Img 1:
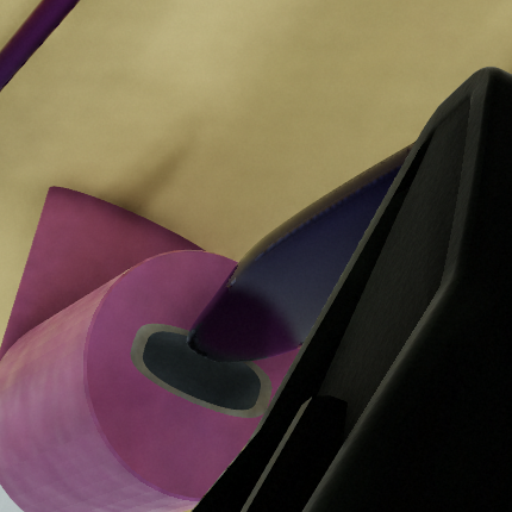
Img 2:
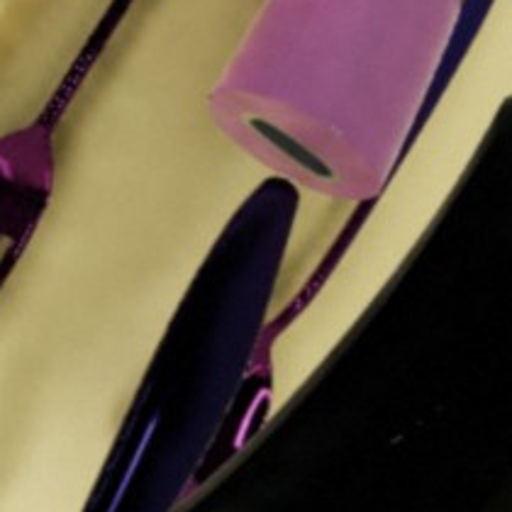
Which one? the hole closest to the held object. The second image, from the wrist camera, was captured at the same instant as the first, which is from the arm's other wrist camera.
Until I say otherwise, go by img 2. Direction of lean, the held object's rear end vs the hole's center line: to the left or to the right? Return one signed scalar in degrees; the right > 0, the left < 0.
5
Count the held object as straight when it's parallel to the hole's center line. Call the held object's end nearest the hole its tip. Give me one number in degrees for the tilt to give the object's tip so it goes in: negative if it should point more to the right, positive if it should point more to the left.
-5°
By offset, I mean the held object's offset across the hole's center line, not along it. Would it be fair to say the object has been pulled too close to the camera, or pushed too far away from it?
pushed
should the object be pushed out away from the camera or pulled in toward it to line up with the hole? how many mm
pulled in toward the camera, 2.3 mm
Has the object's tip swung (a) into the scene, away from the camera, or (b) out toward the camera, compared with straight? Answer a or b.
b
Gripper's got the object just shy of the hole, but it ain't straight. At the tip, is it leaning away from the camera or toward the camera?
Toward
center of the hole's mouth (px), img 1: x=202, y=371
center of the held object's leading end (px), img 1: x=206, y=348
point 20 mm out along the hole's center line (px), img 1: x=267, y=342
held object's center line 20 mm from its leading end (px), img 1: x=261, y=313
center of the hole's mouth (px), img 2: x=292, y=148
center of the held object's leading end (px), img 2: x=286, y=179
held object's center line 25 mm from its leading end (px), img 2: x=231, y=298
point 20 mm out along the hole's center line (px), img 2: x=242, y=239
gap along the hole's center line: 5.2 mm
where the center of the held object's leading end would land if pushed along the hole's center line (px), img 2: x=298, y=156
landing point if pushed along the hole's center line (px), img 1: x=190, y=355
